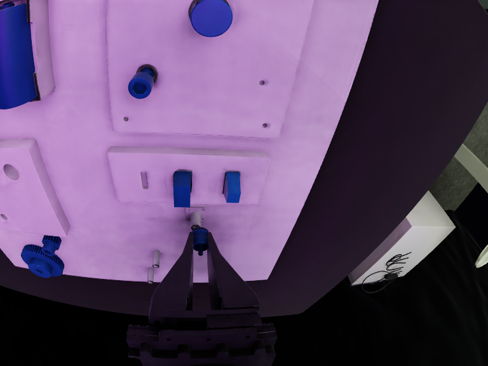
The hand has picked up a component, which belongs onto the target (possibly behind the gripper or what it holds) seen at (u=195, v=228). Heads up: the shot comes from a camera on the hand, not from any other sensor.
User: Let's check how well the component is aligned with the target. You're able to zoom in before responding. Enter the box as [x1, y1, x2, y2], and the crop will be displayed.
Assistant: [150, 180, 250, 280]
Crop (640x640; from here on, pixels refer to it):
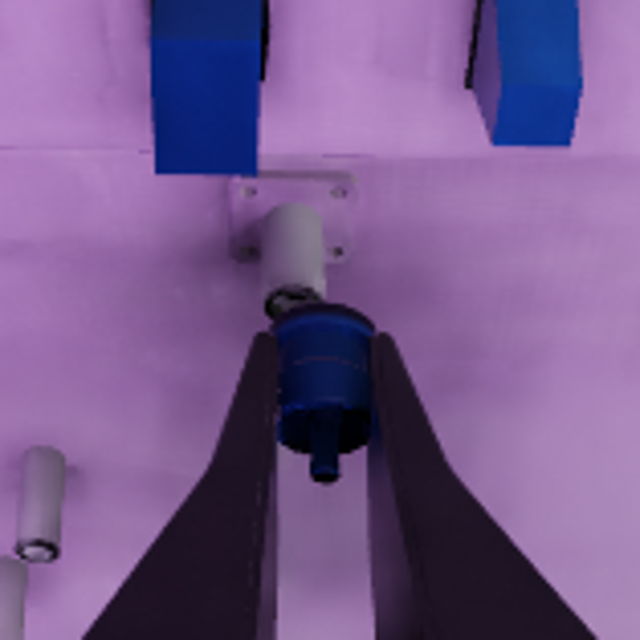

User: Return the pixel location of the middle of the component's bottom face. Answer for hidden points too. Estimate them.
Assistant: (322, 334)

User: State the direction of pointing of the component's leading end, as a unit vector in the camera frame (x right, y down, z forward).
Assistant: [-0.13, -0.66, 0.74]

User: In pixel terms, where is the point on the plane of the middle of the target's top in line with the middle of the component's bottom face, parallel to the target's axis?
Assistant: (320, 283)

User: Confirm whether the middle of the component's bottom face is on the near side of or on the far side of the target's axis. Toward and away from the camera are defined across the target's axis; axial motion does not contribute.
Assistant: Near side

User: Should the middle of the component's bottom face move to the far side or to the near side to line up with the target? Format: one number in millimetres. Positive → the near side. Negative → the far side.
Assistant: -5

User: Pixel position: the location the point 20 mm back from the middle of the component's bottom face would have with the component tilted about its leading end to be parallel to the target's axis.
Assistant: (327, 465)

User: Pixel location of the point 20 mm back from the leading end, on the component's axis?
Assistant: (325, 465)

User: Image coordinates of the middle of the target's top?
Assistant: (294, 307)
